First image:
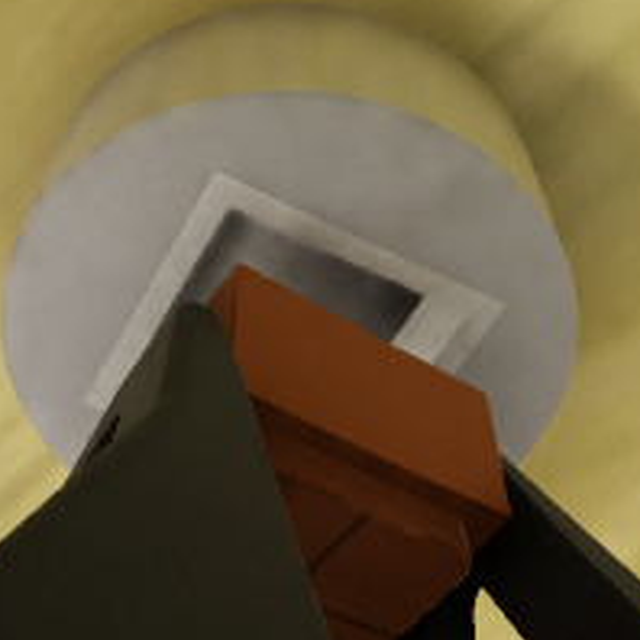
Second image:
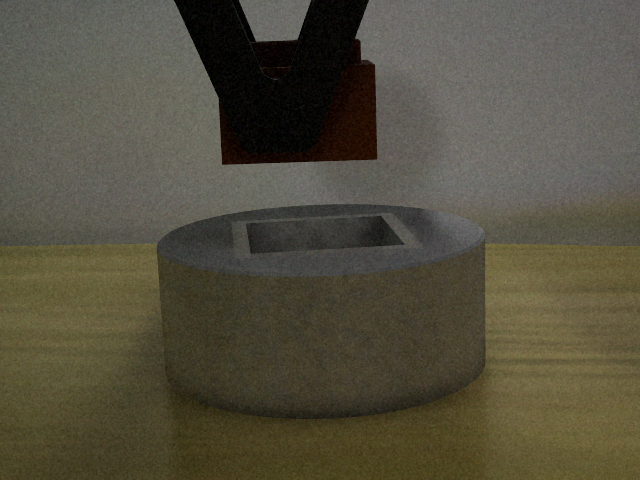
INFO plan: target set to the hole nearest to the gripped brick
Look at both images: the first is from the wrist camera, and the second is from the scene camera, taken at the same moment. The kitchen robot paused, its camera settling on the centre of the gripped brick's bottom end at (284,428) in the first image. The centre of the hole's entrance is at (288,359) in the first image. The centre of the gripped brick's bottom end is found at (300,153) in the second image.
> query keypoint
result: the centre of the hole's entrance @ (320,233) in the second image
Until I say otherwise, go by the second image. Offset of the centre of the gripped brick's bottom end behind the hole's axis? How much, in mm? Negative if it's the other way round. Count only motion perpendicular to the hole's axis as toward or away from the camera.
-2.5
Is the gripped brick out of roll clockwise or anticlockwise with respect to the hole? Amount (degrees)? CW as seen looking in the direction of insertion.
clockwise, 5.7°
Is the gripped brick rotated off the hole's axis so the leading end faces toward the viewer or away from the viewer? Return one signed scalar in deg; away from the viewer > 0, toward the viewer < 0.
-0.9
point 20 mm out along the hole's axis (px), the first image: (285,465)
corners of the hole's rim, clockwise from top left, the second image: (245,223), (381,215), (405,244), (250,253)
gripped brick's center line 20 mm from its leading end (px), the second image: (297,60)
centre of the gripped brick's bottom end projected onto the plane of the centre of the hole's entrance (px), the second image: (304,236)
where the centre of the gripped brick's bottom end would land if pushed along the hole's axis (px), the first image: (287,330)
